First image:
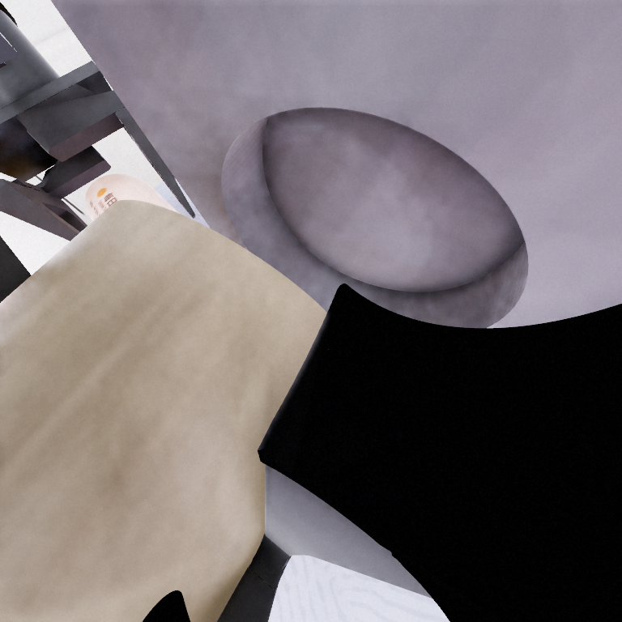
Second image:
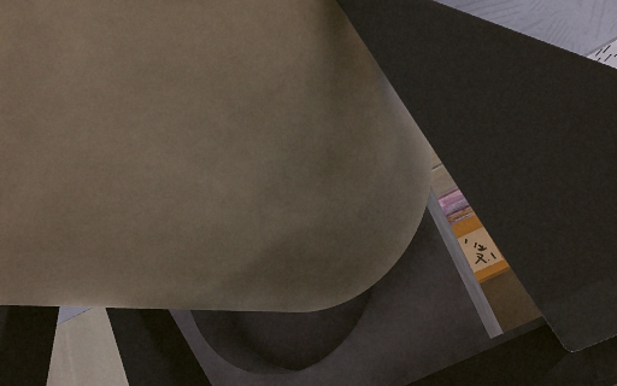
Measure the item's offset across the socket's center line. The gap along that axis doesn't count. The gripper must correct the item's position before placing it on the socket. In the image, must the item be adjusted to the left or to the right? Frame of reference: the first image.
To the right

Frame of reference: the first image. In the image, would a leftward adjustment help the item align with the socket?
No

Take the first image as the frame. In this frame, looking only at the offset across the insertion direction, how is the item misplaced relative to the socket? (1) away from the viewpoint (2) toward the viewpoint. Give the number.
1
